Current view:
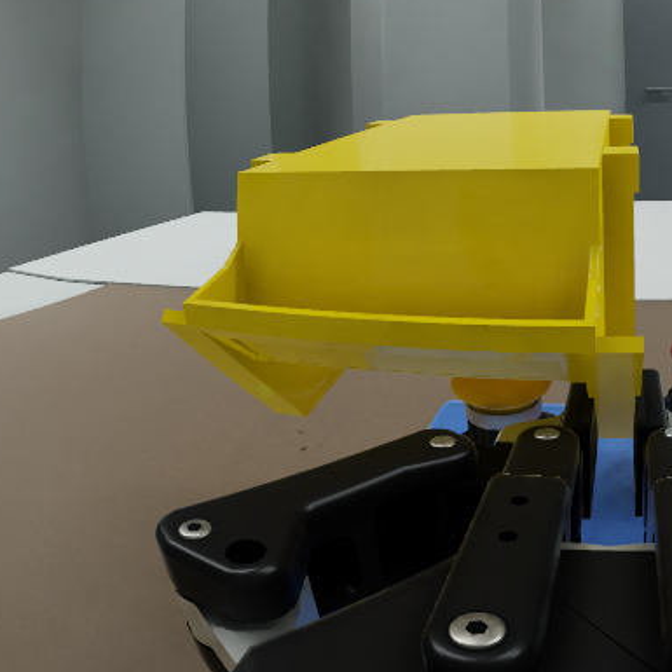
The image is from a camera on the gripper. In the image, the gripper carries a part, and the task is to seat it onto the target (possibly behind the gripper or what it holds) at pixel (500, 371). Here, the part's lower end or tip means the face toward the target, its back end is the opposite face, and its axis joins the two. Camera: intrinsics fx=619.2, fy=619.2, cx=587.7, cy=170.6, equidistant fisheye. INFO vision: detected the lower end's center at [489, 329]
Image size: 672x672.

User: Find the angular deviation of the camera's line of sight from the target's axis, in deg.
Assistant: 66 degrees
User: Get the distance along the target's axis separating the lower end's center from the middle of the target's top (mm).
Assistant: 17.1 mm
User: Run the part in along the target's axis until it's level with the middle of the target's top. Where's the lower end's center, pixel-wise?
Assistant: [493, 369]
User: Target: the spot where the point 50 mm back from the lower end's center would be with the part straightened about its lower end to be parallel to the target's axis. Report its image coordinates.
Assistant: [481, 200]
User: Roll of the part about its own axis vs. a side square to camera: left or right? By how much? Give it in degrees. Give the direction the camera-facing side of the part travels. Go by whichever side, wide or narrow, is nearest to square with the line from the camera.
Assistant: left, 14 degrees
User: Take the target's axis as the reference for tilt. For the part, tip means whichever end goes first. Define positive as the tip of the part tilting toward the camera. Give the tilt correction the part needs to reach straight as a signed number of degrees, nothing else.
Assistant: 4
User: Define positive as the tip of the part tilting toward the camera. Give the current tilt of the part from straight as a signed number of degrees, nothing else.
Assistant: -4
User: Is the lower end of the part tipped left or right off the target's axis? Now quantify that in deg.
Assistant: 0 degrees
